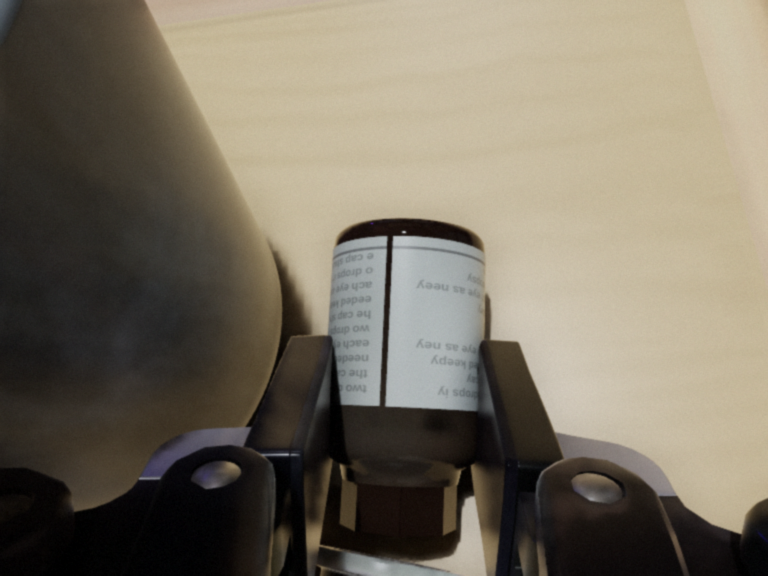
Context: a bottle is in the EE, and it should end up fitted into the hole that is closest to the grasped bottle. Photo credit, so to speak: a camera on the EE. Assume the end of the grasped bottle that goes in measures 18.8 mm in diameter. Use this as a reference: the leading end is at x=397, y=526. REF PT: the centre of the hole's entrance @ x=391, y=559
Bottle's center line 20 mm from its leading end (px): x=402, y=398
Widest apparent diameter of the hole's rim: 126 px
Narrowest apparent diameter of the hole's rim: 2 px
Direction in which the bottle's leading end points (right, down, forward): [-0.05, 0.98, -0.19]
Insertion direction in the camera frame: [-0.18, 0.92, -0.36]
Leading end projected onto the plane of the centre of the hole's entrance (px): x=392, y=559
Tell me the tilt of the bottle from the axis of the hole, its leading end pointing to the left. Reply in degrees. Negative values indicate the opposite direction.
-8
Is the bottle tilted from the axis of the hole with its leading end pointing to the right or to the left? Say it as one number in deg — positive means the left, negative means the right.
-8
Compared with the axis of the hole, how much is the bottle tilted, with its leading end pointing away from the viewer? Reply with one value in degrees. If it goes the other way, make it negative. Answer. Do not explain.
+10
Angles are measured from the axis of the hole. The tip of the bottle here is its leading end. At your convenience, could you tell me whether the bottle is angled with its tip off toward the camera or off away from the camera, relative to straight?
Away
